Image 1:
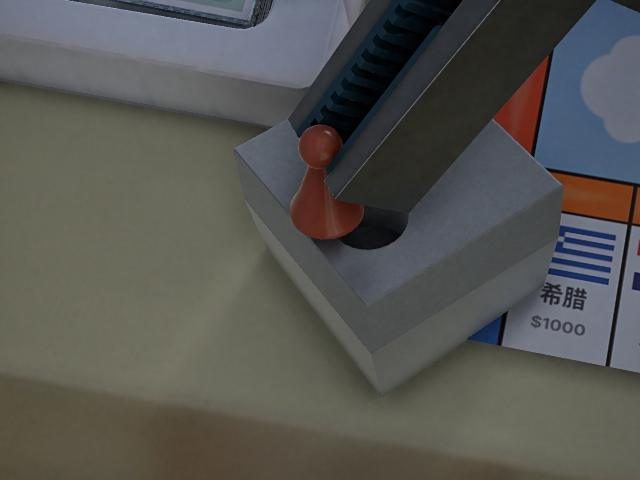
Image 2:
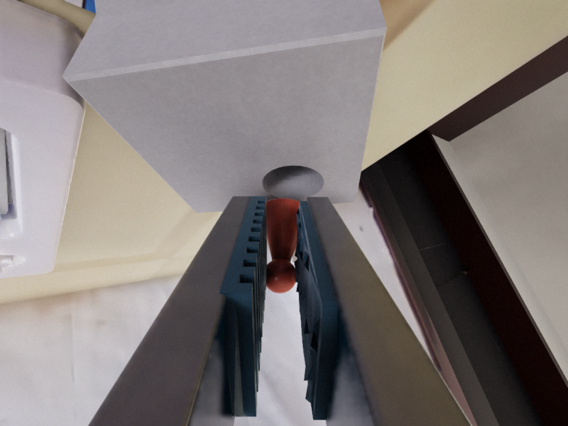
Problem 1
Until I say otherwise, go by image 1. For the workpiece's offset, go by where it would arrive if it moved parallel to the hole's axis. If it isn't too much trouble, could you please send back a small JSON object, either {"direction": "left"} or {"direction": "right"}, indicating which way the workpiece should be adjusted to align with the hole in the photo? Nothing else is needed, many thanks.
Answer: {"direction": "right"}
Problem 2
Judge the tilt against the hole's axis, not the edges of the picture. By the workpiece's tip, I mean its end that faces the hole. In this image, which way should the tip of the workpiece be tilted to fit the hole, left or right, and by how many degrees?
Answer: Right, 2 degrees
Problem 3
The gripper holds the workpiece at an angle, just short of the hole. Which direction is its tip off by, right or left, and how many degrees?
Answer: Left, 2 degrees
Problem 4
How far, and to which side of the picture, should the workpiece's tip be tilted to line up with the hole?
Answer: 2° to the right
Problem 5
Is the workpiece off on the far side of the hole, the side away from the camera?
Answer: No
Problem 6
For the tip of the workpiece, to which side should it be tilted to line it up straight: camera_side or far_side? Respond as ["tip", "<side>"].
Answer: ["tip", "far_side"]
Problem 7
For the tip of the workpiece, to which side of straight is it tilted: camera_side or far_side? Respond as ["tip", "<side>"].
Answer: ["tip", "camera_side"]
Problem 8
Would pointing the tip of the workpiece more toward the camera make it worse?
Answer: Yes
